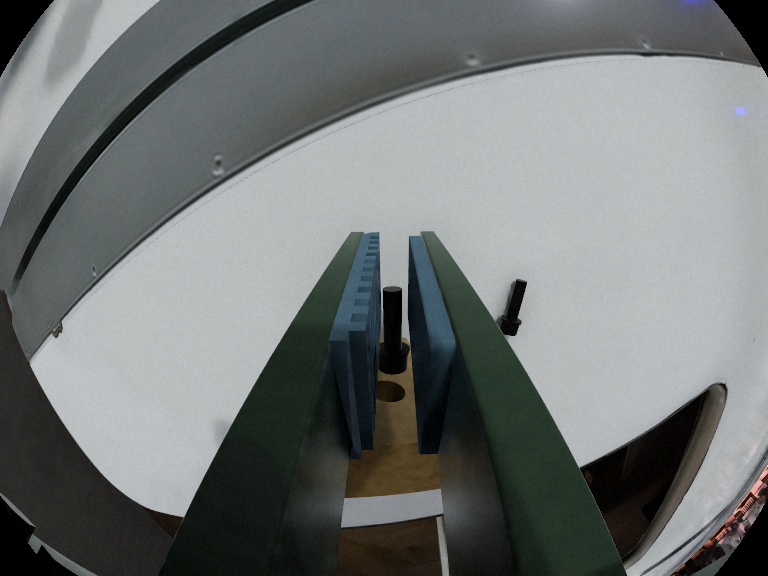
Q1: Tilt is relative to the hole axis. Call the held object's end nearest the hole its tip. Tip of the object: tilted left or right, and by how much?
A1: Right by 9°
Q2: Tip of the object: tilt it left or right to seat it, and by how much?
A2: Left by 9°
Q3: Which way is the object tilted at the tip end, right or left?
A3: Right
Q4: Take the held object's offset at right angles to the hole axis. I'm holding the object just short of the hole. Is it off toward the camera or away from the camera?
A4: It's off toward the camera.
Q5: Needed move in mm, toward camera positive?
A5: -2.6 mm
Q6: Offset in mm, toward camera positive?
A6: 2.6 mm
